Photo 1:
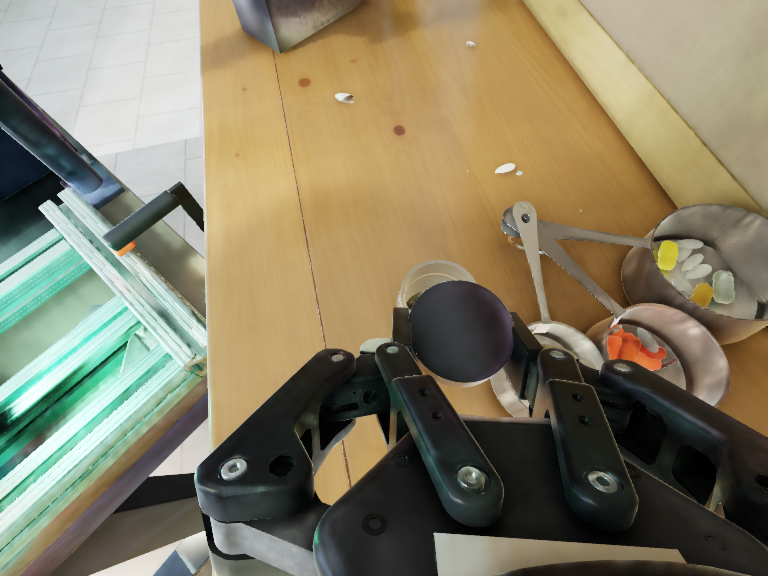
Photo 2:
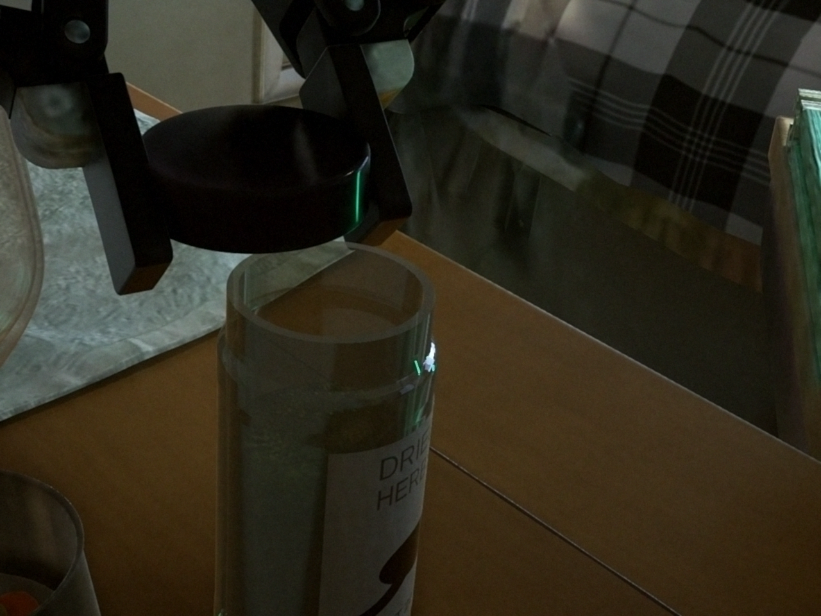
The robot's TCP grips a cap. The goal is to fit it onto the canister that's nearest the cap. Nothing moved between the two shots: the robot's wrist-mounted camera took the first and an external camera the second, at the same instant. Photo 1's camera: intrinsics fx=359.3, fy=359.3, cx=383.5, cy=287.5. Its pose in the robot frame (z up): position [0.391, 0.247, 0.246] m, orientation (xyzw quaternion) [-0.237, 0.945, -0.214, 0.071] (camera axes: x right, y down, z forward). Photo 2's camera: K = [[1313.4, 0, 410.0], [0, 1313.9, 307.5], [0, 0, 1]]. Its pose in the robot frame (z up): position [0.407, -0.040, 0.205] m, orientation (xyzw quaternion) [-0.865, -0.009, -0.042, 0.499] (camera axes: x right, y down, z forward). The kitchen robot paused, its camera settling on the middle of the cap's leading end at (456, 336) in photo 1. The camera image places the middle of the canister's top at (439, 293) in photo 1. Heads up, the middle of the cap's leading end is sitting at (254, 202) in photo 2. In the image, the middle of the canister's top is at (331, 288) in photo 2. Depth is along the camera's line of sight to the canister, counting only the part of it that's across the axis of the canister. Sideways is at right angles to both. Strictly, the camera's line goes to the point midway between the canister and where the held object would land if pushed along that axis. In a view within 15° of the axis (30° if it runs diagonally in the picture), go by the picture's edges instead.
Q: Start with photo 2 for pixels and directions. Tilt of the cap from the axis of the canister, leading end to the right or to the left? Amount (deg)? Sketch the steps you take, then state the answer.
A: Leading end at (254, 202)
10 mm back along its center line: (254, 154)
If it were straight, that would be at (255, 155)
The difference has a component of 1.7 px to the left
At about 5.32 px/mm, that's 1.7 / 5.32 = 0.3 mm
Its top leans asin(0.3 / 10) = 2° that way, so its leading end points to the right
Answer: Right, 2 deg
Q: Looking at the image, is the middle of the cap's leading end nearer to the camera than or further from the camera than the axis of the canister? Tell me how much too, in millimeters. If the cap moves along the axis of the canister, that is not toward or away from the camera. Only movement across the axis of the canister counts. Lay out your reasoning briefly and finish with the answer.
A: Photo 2: leading end at (254, 202), canister at (331, 288)
Photo 1: leading end at (456, 336), canister at (439, 293)
Let g be the gap along the axis, d the offset away from photo 2's camera, and s the offset to the right in photo 2
s ≈ -15.1 mm
In photo 2 it looks 15.6 mm out along the axis: 0.87 g + 0.49 d + 0.02 s = 15.6
In photo 1 it looks -16.4 mm out along the axis: 0.44 g - 0.88 d + 0.16 s = -16.4
Solving: g = 7.3 mm, d = 19.5 mm
Answer: Further, 19.5 mm
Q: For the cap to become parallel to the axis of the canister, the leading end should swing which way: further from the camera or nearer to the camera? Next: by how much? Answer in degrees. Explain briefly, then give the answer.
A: Leading end at (254, 202)
10 mm back along its center line: (254, 154)
If it were straight, that would be at (255, 155)
The difference has a component of 0.2 px further from the camera
At about 2.14 px/mm, that's 0.2 / 2.14 = 0.1 mm
Its top leans asin(0.1 / 10) = 1° that way, so its leading end points nearer to the camera
Answer: Further, 1 deg
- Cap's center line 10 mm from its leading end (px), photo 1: (460, 329)
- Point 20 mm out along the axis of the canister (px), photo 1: (444, 274)
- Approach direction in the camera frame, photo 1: [0.03, 0.44, 0.90]
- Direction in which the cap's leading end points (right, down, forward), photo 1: [0.01, 0.42, 0.91]
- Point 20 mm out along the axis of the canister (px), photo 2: (337, 189)
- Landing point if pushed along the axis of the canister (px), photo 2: (253, 236)
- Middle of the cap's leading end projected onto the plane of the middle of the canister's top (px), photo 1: (453, 341)
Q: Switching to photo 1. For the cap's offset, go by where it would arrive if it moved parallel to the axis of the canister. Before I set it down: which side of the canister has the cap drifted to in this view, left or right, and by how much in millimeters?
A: Right, 13.3 millimeters
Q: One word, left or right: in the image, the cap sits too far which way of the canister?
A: right
